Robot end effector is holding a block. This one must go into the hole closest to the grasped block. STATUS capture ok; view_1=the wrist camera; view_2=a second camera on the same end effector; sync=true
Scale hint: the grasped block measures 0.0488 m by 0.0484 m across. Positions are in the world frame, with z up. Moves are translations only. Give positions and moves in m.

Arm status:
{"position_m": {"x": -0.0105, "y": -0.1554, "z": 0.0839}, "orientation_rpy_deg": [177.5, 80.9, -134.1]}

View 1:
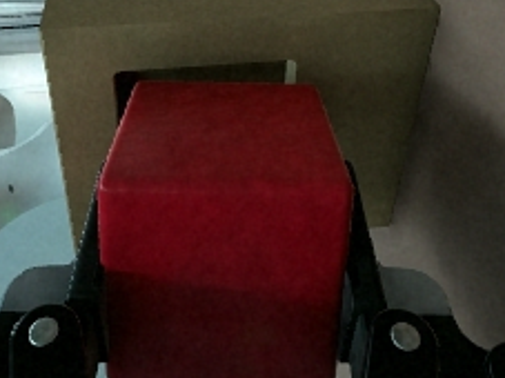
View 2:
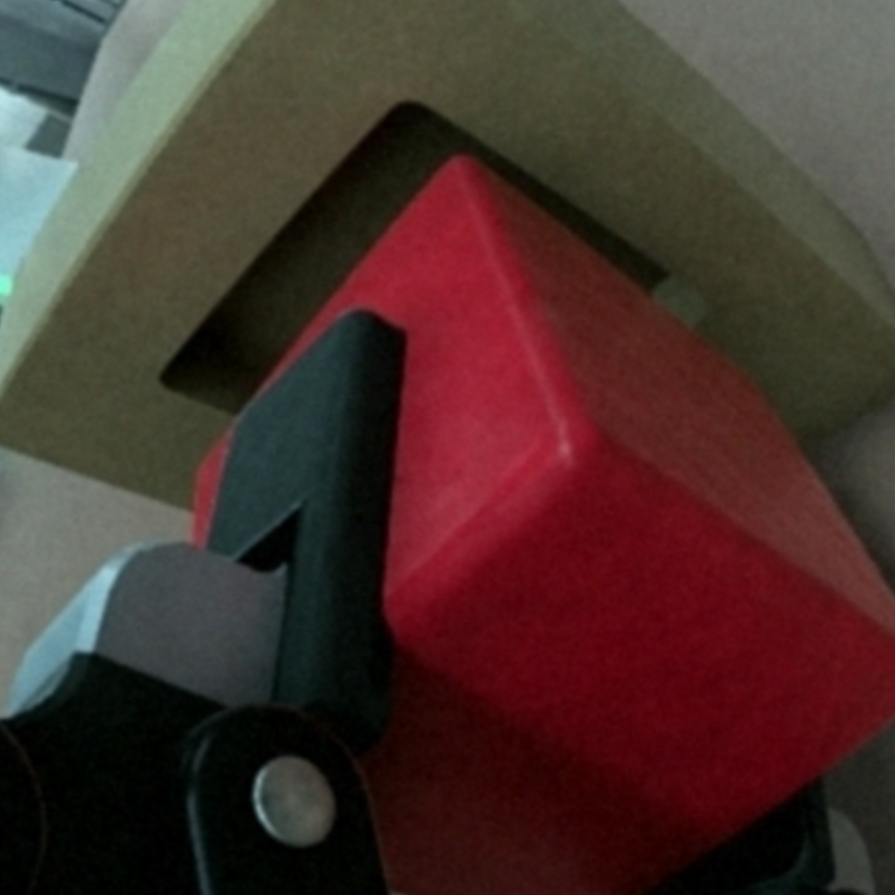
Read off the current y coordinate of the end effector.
-0.1554
